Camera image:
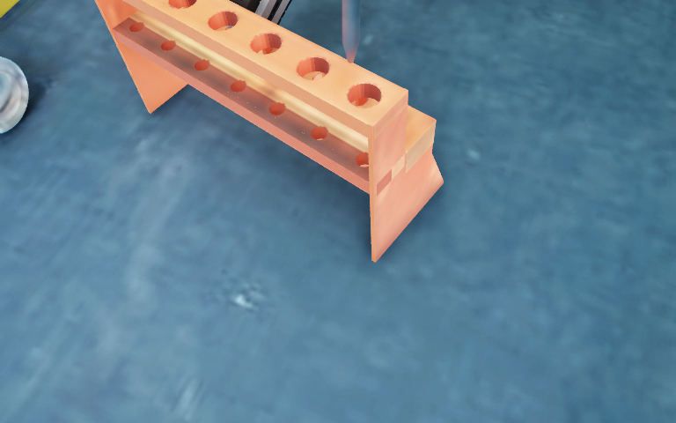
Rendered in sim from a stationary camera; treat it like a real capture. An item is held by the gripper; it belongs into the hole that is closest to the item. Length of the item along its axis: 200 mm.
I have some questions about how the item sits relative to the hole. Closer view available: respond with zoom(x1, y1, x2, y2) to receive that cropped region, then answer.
zoom(290, 0, 430, 140)
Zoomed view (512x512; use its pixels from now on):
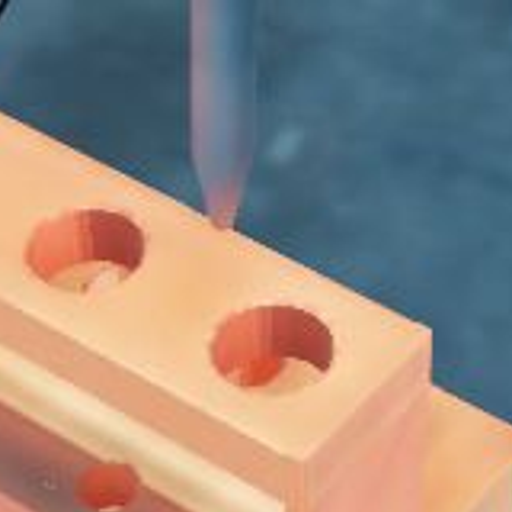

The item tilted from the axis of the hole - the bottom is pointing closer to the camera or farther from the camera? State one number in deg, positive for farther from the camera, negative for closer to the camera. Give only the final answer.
+2

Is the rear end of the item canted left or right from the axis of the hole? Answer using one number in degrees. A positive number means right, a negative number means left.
+3

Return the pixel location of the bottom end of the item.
[221, 223]

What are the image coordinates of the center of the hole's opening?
[272, 346]

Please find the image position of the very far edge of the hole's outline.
[270, 303]

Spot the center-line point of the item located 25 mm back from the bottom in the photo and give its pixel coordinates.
[225, 2]

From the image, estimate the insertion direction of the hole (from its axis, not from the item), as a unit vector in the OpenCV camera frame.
[0.06, 0.56, 0.83]

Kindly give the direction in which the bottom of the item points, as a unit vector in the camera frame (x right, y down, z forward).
[0.01, 0.54, 0.84]

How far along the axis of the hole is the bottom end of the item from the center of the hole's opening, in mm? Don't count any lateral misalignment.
16.5 mm

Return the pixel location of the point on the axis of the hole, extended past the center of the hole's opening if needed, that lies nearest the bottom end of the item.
[268, 221]

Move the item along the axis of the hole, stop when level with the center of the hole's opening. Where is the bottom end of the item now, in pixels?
[229, 348]
